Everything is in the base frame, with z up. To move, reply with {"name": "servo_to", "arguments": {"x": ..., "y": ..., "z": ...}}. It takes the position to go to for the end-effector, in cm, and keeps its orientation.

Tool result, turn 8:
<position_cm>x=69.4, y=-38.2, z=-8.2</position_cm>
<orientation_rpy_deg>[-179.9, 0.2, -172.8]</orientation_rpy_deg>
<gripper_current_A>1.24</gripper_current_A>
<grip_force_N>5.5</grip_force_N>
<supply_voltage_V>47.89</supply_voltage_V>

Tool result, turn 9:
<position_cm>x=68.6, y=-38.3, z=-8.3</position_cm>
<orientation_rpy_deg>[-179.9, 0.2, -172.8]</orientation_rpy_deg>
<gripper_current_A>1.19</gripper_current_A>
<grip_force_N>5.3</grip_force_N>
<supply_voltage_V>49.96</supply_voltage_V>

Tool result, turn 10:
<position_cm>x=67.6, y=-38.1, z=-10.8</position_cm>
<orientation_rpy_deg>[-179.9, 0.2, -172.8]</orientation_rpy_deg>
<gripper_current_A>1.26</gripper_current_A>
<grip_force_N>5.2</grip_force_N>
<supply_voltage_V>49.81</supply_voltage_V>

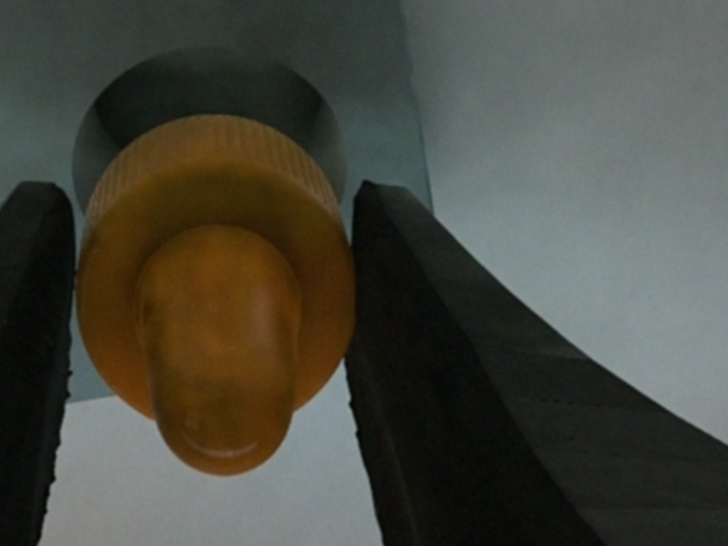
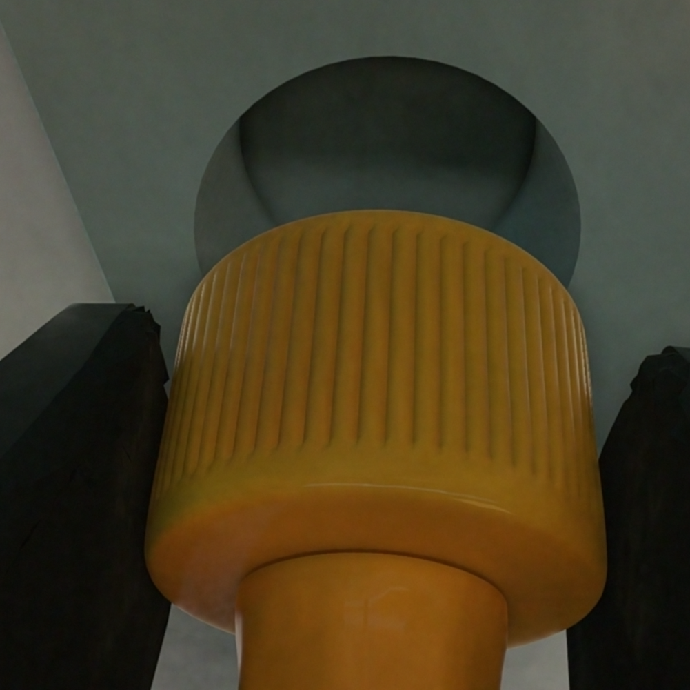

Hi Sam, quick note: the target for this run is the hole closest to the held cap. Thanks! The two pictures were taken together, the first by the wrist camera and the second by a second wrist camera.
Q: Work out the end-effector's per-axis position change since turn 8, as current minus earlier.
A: x=-1.8, y=0.1, z=-2.6
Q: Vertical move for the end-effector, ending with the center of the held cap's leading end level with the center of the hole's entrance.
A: {"name": "servo_to", "arguments": {"x": 67.6, "y": -38.1, "z": -12.4}}
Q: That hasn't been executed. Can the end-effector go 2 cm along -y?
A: {"name": "servo_to", "arguments": {"x": 67.6, "y": -40.1, "z": -10.8}}
